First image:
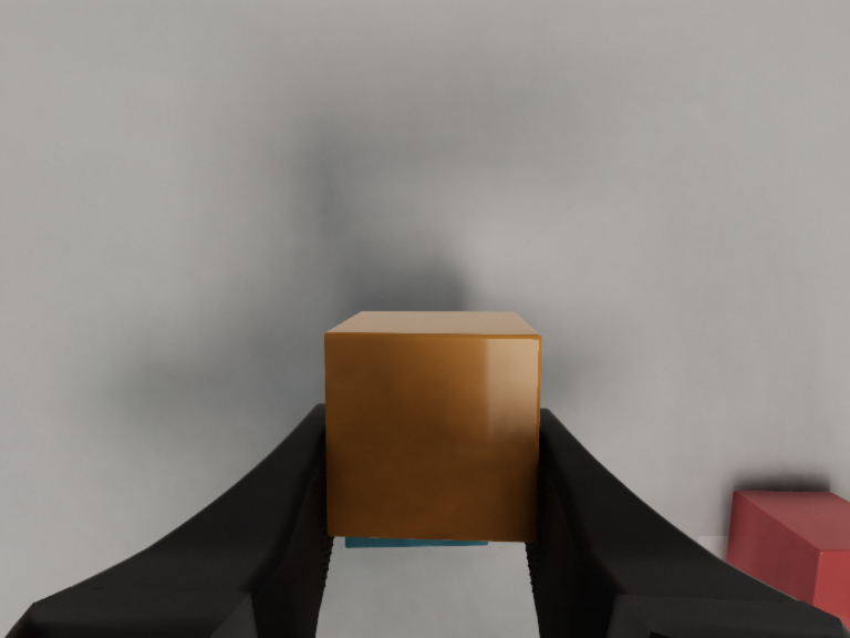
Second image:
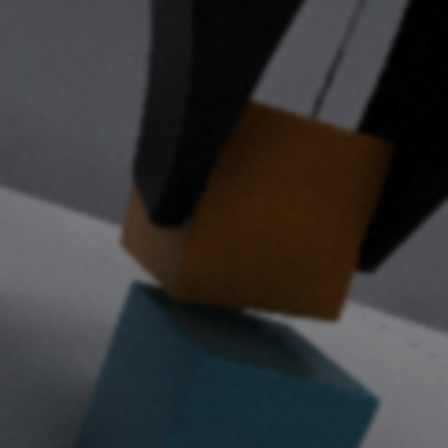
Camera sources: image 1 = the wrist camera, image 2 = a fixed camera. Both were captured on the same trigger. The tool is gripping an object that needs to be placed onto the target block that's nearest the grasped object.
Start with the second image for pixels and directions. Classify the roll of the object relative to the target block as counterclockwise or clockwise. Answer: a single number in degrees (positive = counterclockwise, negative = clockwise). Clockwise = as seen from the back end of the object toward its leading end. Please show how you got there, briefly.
Across its leading end, its midline runs from (142, 270) to (296, 294)
Matched to the target block, that would run from (141, 269) to (297, 294)
So it's rolled about 1° counterclockwise
Answer: 1
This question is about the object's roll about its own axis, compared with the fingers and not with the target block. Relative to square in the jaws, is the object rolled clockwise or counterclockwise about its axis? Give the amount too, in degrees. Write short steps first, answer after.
Across its leading end, its midline runs from (142, 270) to (296, 294)
Square in the fingers, that would run from (141, 269) to (297, 294)
So it's rolled about 1° counterclockwise
Answer: 1° counterclockwise
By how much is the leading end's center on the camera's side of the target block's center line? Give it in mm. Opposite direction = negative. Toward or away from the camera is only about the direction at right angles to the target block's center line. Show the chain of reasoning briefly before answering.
The second image: leading end at (224, 283), target block at (253, 335)
The first image: leading end at (436, 387), target block at (419, 479)
Let g be the gap along the axis, d the offset away from the second image's camera, and s the offset to the right in the second image
s ≈ -9.9 mm
In the second image it looks 8.6 mm out along the axis: 0.98 g + 0.21 d + 0.01 s = 8.6
In the first image it looks -21.9 mm out along the axis: 0.4 g - 0.7 d + 0.59 s = -21.9
Solving: g = 3.5 mm, d = 25.0 mm
Answer: -25.0
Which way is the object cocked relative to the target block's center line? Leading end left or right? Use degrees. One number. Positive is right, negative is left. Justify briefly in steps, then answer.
Leading end at (224, 283)
30 mm back along its center line: (259, 153)
If it were straight, that would be at (273, 158)
The difference has a component of 14.9 px left
At about 4.55 px/mm, that's 14.9 / 4.55 = 3.3 mm
Its back end leans asin(3.3 / 30) = 6° that way, so its leading end points right
Answer: 6
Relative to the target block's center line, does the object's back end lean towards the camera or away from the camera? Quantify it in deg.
4° towards
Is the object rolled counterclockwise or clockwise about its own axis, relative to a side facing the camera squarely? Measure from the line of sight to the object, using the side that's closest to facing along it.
Counterclockwise
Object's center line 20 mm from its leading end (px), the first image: (434, 409)
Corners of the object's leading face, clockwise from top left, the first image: (359, 309), (515, 311), (511, 463), (360, 458)
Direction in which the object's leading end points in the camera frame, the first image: [0.05, -0.12, 0.99]
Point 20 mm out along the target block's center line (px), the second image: (291, 241)
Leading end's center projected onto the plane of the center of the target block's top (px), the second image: (218, 297)
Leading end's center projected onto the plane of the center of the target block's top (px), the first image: (435, 383)
